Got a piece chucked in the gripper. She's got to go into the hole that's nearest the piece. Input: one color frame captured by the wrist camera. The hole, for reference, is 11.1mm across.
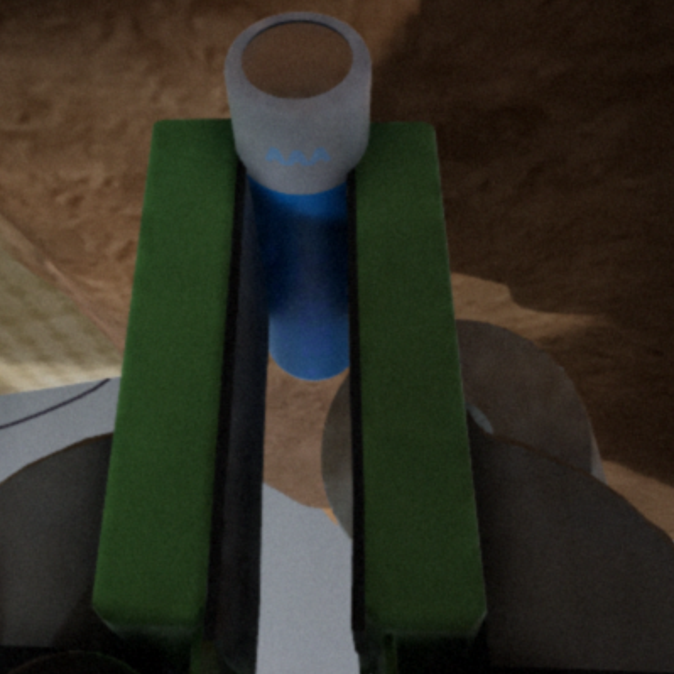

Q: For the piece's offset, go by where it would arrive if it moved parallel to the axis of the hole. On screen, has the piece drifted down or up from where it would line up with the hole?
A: Up
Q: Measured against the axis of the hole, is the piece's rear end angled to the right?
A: yes
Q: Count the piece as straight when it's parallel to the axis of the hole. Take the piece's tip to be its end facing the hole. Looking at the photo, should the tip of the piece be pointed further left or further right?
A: It should be pointed further right.
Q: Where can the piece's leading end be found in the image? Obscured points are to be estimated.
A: (314, 342)
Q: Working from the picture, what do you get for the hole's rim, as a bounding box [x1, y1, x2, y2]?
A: [404, 398, 494, 488]
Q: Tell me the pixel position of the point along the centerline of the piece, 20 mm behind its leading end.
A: (308, 245)
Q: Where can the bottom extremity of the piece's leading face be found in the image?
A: (316, 386)
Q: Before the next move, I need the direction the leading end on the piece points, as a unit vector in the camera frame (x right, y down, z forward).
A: [0.07, 0.63, 0.77]
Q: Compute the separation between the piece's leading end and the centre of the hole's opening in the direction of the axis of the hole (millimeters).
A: 22.7
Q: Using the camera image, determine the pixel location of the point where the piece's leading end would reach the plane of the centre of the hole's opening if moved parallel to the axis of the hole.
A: (372, 418)
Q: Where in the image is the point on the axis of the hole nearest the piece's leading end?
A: (400, 366)
